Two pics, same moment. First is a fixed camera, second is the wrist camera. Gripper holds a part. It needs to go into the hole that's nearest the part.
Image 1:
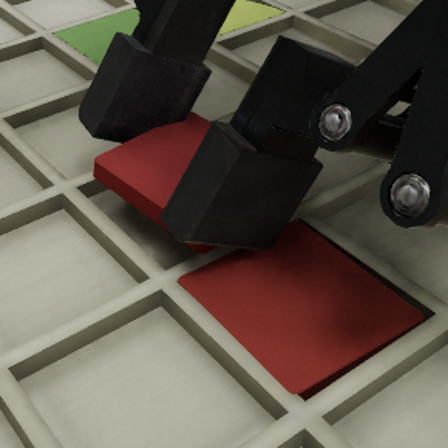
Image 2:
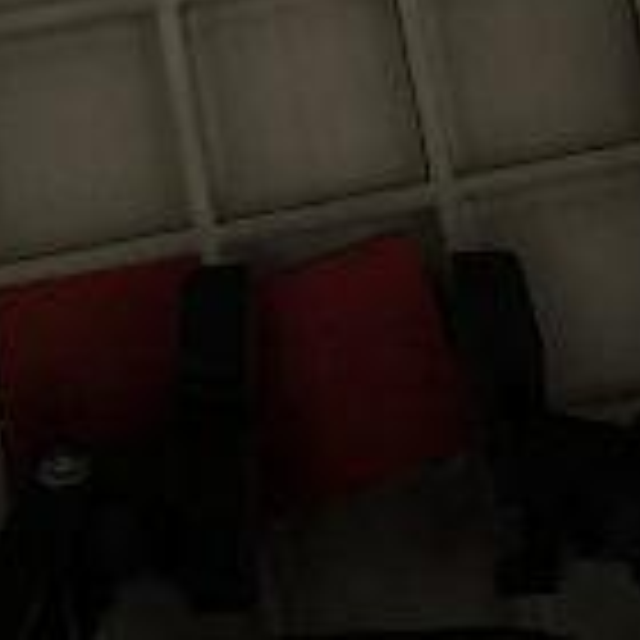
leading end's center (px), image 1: [194, 183]
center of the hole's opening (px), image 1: [178, 197]
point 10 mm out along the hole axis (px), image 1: [180, 151]
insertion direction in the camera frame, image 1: [0.04, 0.86, 0.50]
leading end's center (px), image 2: [340, 365]
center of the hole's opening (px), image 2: [350, 339]
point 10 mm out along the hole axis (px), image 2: [358, 359]
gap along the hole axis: 3 mm
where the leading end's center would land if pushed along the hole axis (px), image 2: [338, 359]
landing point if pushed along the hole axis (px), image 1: [193, 198]
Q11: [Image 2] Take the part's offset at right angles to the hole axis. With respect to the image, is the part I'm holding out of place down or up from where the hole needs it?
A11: down
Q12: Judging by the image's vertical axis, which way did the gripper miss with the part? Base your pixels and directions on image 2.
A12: Down
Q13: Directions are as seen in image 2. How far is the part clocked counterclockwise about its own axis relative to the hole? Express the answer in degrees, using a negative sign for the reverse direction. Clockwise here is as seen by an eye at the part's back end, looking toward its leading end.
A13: 9
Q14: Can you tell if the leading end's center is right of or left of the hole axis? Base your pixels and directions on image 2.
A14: left
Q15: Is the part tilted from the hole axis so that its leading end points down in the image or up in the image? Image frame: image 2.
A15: up
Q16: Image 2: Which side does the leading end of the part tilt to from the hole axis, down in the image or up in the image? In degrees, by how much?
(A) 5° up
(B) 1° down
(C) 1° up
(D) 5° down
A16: A
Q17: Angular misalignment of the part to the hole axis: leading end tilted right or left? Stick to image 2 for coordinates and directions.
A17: right
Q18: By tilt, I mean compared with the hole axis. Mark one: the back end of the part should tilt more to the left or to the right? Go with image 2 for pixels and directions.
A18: right
